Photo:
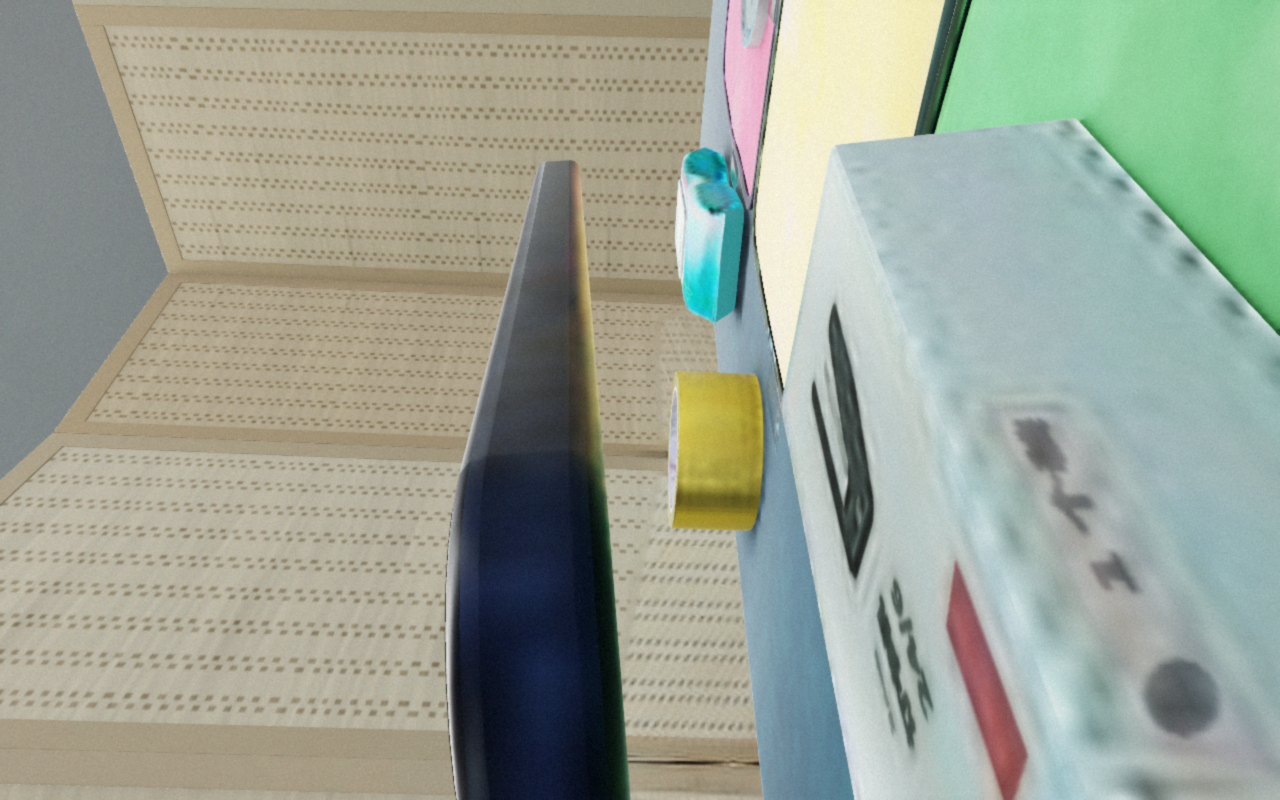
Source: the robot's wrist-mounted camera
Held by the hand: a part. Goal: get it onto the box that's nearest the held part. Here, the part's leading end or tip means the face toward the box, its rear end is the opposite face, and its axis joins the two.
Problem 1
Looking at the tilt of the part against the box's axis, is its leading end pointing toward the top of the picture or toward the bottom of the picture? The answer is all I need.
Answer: Up
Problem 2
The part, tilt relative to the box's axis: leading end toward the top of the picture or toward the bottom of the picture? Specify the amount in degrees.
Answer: 7° up
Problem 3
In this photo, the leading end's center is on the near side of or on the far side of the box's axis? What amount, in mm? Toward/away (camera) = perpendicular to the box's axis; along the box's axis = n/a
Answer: 0.3 mm to the far side
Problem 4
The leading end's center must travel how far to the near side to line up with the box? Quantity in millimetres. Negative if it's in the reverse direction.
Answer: 0.3
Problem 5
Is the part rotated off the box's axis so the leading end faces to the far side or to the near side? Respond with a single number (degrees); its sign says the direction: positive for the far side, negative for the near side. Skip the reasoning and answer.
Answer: 1
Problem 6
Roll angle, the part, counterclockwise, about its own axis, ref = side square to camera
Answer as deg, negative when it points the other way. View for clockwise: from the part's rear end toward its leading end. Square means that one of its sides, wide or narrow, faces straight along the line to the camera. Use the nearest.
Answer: -28
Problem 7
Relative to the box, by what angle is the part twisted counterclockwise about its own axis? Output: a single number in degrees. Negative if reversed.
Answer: 17
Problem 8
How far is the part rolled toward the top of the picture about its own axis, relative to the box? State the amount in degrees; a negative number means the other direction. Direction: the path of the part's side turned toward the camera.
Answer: 17
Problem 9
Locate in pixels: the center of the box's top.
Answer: [858, 508]
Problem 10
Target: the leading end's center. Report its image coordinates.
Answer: [605, 497]
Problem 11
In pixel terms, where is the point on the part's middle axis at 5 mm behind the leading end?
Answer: [573, 500]
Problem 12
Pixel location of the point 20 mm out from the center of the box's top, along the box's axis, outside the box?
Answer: [727, 504]
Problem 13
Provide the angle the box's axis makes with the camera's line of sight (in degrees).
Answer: 75
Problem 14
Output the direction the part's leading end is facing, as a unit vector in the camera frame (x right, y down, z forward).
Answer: [1.00, -0.08, 0.05]
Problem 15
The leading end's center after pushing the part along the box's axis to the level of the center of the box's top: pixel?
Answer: [857, 506]
